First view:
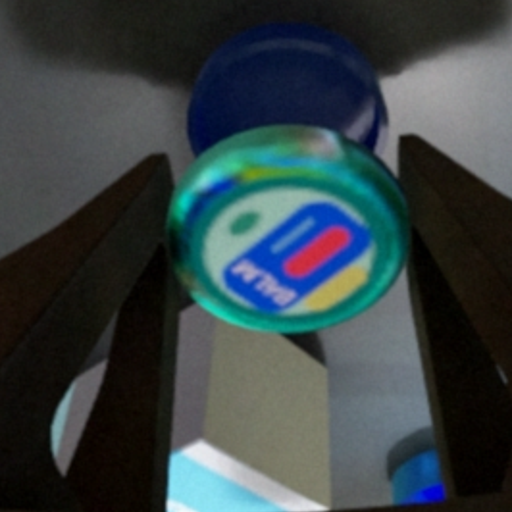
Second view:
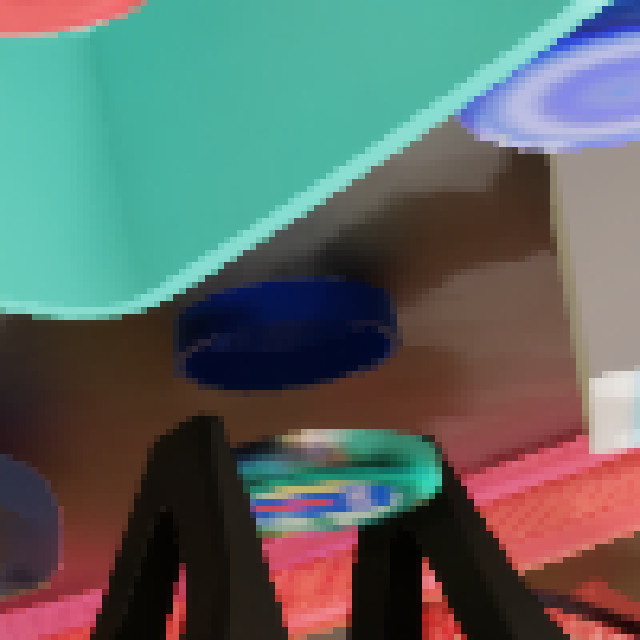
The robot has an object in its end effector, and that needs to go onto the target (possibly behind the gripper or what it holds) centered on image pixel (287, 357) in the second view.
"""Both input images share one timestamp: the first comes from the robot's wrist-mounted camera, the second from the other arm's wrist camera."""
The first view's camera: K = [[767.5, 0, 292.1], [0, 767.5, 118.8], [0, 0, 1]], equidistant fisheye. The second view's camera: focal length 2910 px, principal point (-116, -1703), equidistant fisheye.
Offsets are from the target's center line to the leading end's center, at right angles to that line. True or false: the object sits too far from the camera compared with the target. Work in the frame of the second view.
False
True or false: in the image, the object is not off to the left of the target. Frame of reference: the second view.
True
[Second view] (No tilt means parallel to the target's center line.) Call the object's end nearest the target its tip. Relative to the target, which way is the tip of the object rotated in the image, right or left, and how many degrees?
Right, 2 degrees
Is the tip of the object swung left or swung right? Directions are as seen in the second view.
It's swung right.
